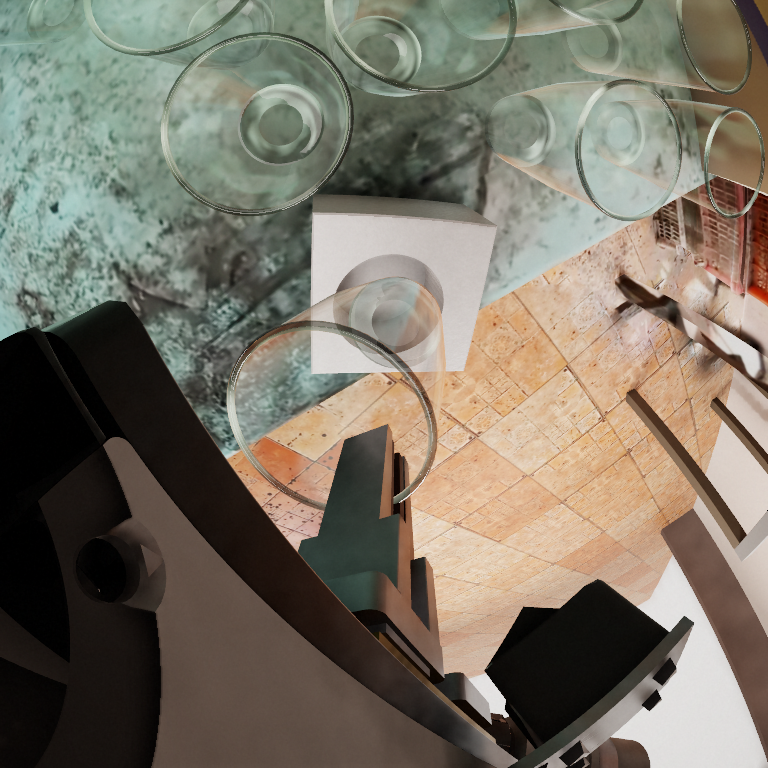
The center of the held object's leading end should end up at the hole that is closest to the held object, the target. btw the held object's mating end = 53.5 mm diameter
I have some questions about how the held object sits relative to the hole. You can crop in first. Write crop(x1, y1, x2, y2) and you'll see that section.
crop(230, 160, 600, 530)
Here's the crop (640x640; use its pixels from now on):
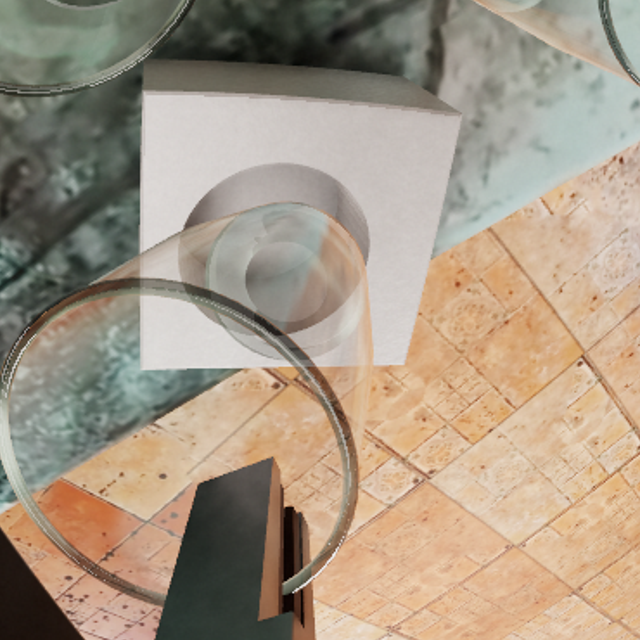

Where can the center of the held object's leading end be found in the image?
(289, 277)

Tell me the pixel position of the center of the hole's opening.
(275, 255)

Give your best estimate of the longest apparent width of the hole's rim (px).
194

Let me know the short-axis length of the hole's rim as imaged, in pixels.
170

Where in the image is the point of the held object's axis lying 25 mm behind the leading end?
(271, 303)

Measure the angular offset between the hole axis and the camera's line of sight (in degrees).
29

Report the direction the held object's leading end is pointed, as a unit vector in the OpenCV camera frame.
[0.22, -0.42, 0.88]

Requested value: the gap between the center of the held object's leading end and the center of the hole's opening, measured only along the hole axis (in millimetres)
11

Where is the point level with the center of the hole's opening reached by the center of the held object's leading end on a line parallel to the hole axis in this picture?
(283, 260)

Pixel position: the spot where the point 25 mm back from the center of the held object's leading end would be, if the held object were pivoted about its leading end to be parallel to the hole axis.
(307, 322)

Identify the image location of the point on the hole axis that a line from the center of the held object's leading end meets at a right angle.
(282, 271)

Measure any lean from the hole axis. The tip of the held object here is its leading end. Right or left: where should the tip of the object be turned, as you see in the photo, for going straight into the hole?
left

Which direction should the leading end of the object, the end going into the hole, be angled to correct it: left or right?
left

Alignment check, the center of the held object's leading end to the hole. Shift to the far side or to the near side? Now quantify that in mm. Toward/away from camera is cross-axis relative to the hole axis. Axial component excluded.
3 mm to the near side

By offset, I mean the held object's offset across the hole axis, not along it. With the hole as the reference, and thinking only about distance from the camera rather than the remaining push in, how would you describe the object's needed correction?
Closer to the camera

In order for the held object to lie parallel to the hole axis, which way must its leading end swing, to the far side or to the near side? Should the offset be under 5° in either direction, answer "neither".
Near side

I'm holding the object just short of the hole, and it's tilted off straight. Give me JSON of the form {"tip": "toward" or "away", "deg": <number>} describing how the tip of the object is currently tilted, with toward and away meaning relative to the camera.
{"tip": "away", "deg": 20}

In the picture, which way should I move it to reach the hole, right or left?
left

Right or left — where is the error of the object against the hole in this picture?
Right
